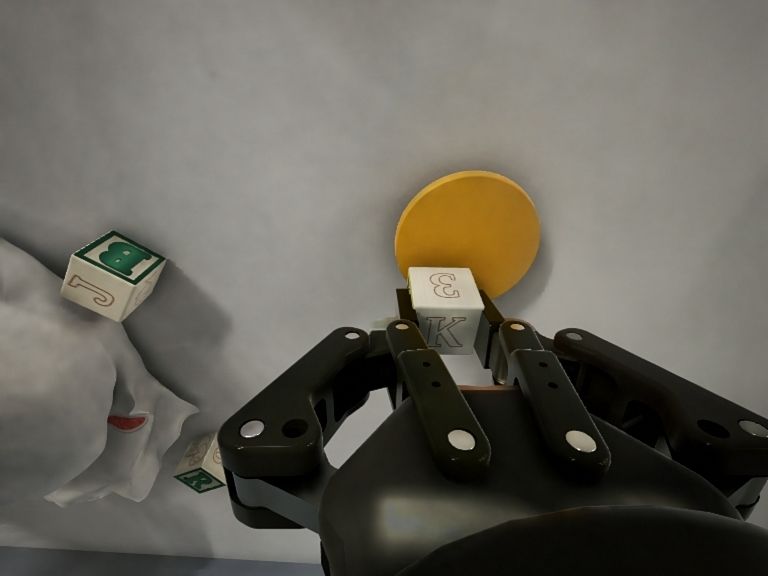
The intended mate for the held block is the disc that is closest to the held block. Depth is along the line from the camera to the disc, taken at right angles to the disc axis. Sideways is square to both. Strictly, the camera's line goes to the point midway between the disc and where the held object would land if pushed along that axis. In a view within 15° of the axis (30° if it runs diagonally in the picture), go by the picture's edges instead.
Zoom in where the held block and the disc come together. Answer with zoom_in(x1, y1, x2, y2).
zoom_in(220, 90, 600, 470)
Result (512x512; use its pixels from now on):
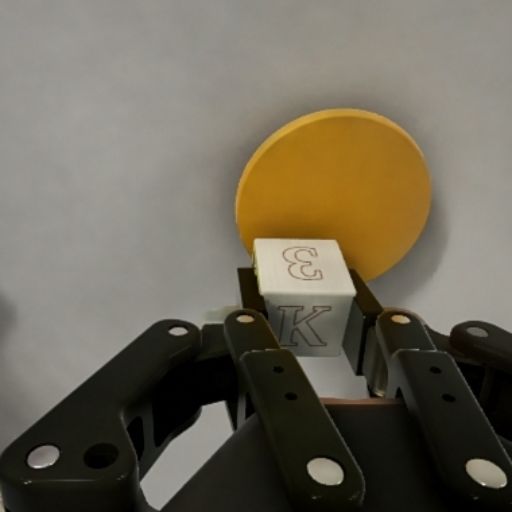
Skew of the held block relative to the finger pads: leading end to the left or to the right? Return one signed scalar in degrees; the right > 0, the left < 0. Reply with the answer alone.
0
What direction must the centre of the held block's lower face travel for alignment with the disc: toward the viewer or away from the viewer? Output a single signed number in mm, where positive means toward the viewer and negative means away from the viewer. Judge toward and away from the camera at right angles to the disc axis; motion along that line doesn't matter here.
14.2
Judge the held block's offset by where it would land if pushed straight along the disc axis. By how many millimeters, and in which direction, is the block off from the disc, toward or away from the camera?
14.2 mm away from the camera
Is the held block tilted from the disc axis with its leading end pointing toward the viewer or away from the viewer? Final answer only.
toward
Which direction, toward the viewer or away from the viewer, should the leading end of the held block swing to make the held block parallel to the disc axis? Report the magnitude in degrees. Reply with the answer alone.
5° away
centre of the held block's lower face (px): (290, 270)
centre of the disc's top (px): (333, 213)
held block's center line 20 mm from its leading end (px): (298, 306)
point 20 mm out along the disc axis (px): (344, 240)
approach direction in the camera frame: [0.01, -0.54, 0.84]
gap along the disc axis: 7.2 mm
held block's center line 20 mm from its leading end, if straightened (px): (297, 302)
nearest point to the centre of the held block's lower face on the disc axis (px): (337, 222)
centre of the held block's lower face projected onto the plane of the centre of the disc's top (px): (288, 260)
